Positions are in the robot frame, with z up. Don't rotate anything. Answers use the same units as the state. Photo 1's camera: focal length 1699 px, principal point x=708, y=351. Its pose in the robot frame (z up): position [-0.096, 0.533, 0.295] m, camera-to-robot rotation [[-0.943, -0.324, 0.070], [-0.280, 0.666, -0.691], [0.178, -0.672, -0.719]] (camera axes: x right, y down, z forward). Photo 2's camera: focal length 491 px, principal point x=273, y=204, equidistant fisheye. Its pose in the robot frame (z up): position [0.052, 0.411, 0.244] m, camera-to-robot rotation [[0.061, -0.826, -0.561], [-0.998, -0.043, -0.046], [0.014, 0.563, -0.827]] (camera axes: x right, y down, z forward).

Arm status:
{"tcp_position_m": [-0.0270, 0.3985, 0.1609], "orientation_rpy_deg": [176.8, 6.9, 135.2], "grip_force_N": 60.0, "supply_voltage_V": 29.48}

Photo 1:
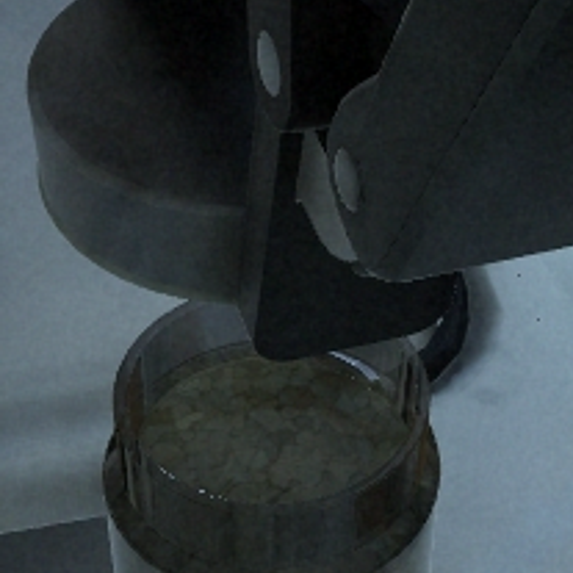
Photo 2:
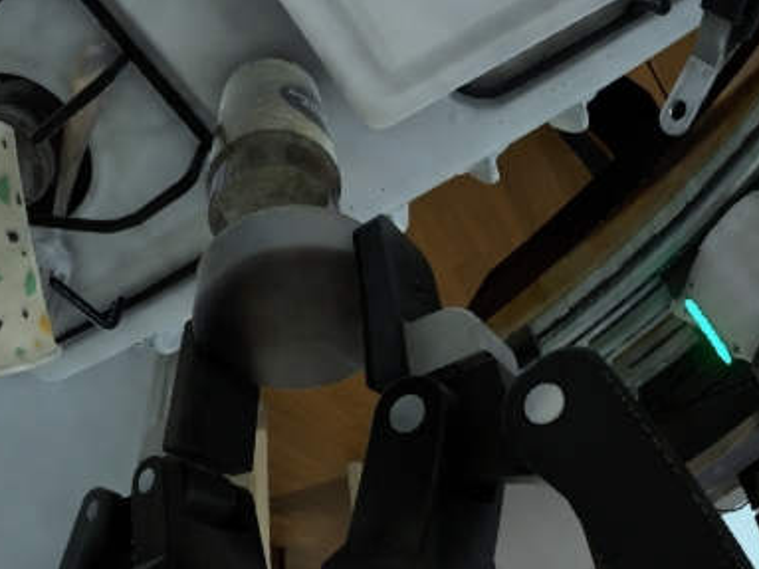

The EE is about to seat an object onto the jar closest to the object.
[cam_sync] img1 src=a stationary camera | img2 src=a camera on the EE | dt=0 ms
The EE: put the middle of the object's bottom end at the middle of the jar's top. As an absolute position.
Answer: [-0.0315, 0.4025, 0.1282]
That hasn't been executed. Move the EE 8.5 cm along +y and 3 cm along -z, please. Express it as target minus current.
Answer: [0.0000, 0.0850, -0.0300]
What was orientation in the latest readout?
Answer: [176.8, 6.9, 135.2]
